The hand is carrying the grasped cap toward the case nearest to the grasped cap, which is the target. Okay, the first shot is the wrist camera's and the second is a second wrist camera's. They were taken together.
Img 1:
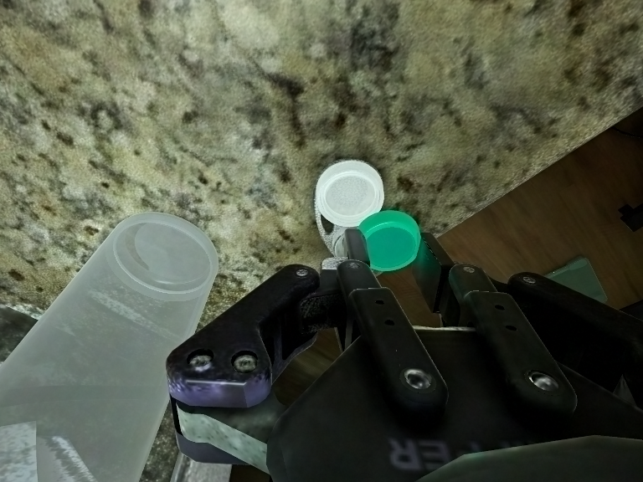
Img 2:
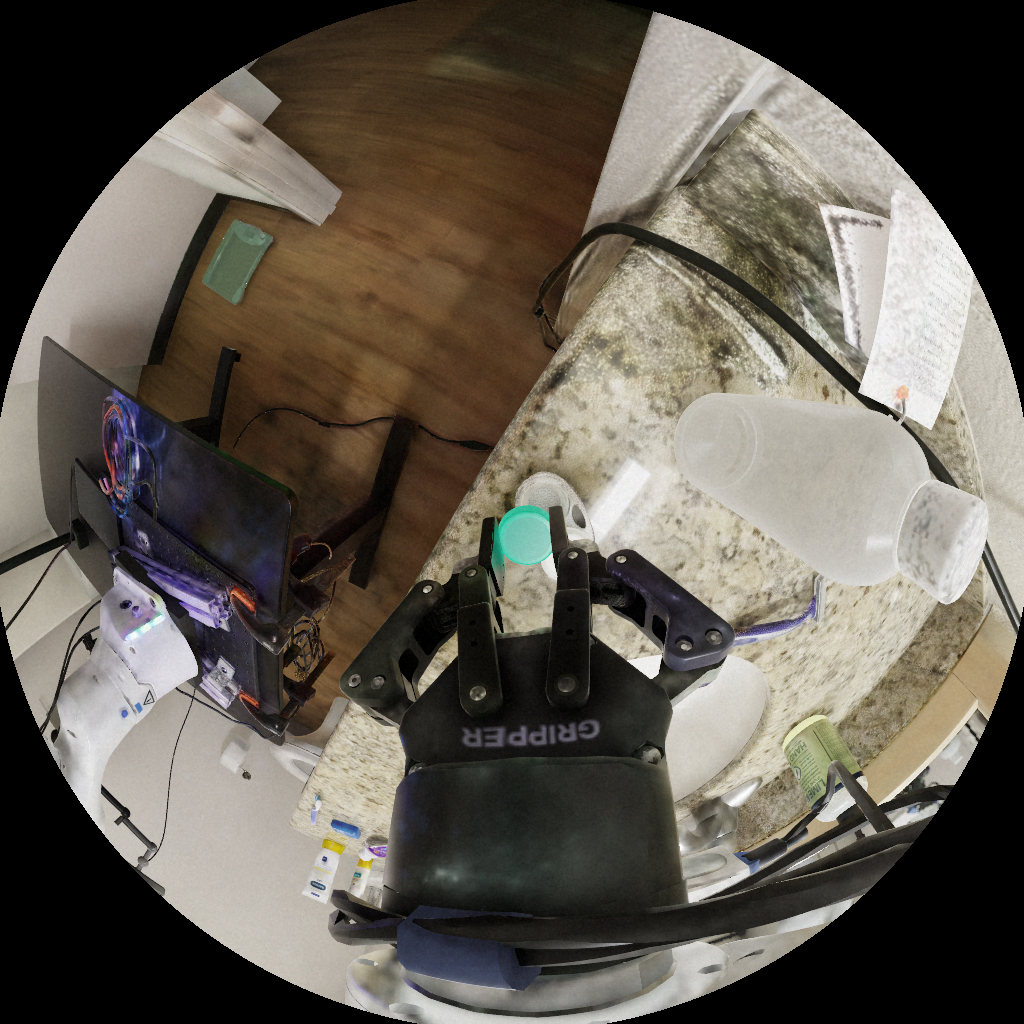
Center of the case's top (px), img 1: (359, 249)
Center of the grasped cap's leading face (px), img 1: (386, 237)
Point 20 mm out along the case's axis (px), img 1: (362, 276)
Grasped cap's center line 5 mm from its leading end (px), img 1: (388, 243)
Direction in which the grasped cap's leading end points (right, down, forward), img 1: [0.00, -0.62, 0.79]
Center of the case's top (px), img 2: (544, 505)
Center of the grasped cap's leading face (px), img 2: (527, 533)
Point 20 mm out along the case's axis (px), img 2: (545, 518)
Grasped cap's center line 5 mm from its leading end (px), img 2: (527, 536)
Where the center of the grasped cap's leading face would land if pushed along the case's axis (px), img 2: (527, 529)
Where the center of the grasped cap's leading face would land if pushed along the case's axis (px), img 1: (385, 231)

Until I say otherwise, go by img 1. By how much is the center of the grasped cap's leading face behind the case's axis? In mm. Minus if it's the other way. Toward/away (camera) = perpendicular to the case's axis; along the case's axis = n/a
-9

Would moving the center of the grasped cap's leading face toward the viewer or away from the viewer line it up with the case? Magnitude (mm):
9 mm away

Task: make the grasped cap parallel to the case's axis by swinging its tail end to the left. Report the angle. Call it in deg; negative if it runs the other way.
0
